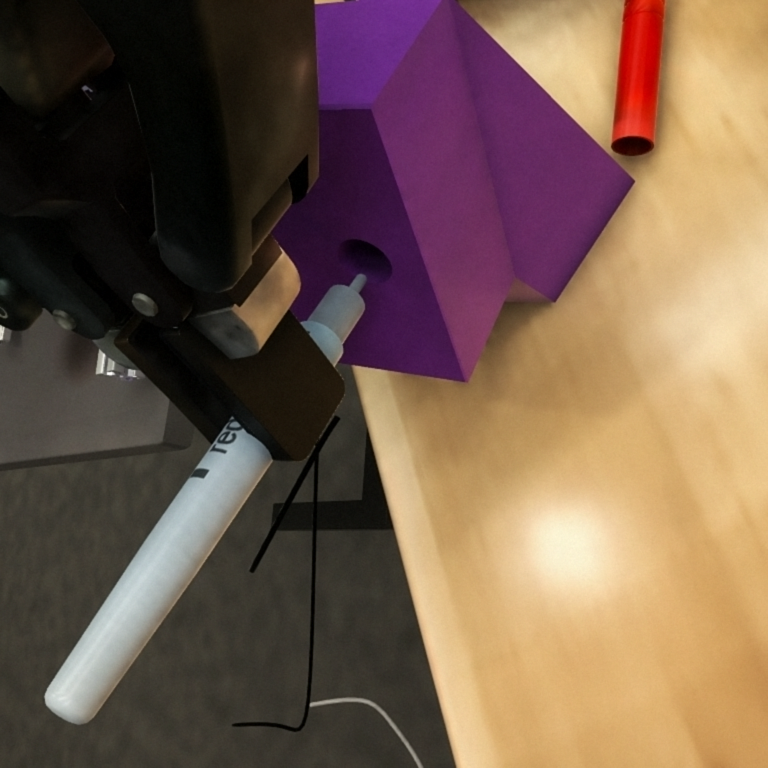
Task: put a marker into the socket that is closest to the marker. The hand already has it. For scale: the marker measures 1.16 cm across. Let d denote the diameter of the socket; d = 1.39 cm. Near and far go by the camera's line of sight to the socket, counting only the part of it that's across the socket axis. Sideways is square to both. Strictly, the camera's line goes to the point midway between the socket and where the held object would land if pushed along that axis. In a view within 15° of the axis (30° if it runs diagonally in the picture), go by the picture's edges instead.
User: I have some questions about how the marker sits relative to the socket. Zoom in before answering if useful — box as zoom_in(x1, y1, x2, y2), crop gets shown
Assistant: zoom_in(270, 180, 450, 360)
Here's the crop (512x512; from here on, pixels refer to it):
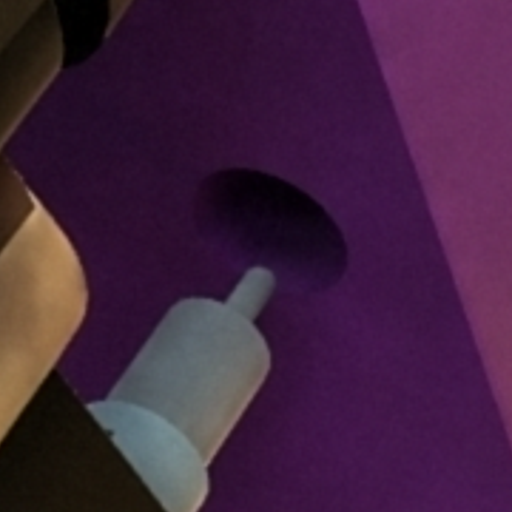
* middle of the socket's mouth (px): (269, 232)
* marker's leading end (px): (266, 272)
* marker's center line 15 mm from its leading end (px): (183, 392)
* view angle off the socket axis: 53°
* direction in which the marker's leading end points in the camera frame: [0.42, -0.70, 0.58]
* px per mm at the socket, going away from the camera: 7.4
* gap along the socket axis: 2 mm
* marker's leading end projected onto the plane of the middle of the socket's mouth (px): (275, 256)
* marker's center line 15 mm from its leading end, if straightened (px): (189, 406)
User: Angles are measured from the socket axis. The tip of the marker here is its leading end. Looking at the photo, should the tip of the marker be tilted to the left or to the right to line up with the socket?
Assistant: To the left.
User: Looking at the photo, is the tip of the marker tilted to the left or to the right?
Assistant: To the right.
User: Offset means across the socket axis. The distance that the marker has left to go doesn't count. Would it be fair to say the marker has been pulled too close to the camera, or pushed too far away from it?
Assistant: pushed
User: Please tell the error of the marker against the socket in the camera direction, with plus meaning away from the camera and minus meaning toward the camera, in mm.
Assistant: +2 mm
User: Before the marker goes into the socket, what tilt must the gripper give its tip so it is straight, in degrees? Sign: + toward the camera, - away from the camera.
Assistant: +5°
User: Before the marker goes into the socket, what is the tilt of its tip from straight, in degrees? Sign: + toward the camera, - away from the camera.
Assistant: -5°
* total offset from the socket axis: 3 mm
